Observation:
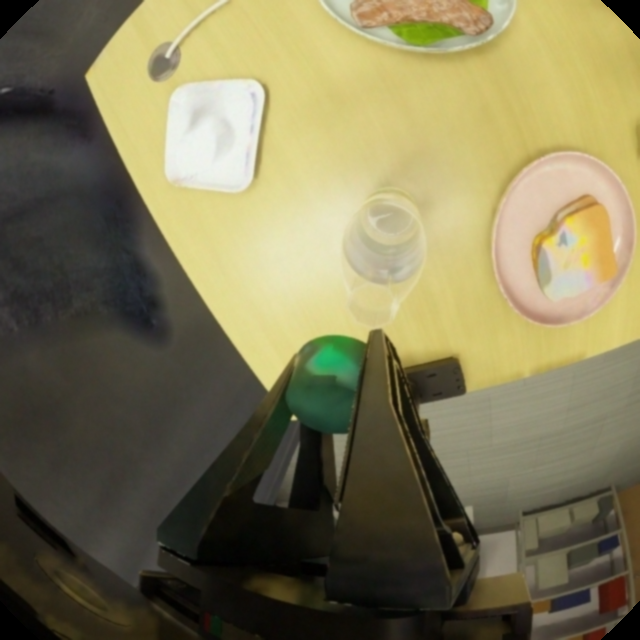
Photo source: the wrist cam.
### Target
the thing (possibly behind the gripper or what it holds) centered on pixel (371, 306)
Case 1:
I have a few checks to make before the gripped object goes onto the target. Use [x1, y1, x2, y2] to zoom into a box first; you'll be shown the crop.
[230, 220, 450, 440]
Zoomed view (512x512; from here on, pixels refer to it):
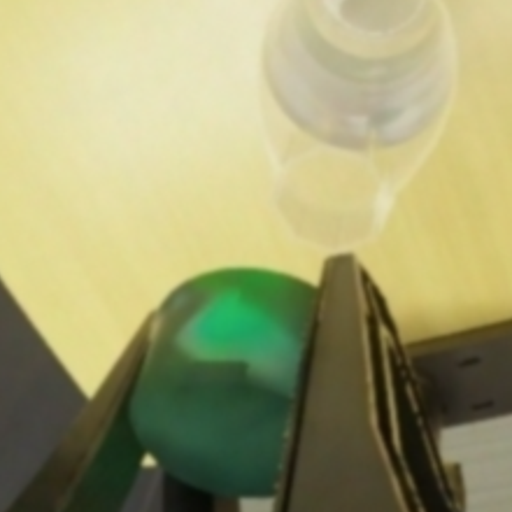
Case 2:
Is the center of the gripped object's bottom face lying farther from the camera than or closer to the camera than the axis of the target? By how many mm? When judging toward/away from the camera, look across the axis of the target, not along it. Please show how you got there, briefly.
Leading end at (254, 347), target at (329, 202)
Gap along the axis ≈ 41.4 mm
Pushed straight on, it lands at (296, 211)
Its miss has a component of 17.2 px farther from the camera
Scale that way ≈ 4.31 px/mm
Offset = 17.2 / 4.31 = 4.0 mm
Final answer: farther, 4.0 mm
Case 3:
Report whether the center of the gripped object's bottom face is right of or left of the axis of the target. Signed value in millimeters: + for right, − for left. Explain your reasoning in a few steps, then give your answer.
Leading end at (254, 347), target at (329, 202)
Gap along the axis ≈ 41.4 mm
Pushed straight on, it lands at (296, 211)
Its miss has a component of 29.4 px left
Scale that way ≈ 5.01 px/mm
Offset = 29.4 / 5.01 = 5.9 mm
Final answer: -5.9
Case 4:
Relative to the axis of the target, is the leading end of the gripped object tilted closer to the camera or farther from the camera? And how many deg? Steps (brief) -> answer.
If it were straight, the gripped object would be seen about 44° from end-on
It's seen about 47° from end-on
Its tail end leans 47 - 44 = 3° farther from the camera, so its leading end points closer to the camera
Final answer: closer, 3°
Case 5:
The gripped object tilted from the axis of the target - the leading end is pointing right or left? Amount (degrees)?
left, 5°
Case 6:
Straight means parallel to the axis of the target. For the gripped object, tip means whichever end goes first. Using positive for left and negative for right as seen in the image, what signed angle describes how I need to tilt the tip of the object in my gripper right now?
-5°
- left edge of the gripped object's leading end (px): (152, 325)
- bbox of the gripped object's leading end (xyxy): [153, 267, 359, 412]
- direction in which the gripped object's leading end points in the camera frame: [0.18, -0.60, 0.78]
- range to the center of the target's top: 13.5 cm
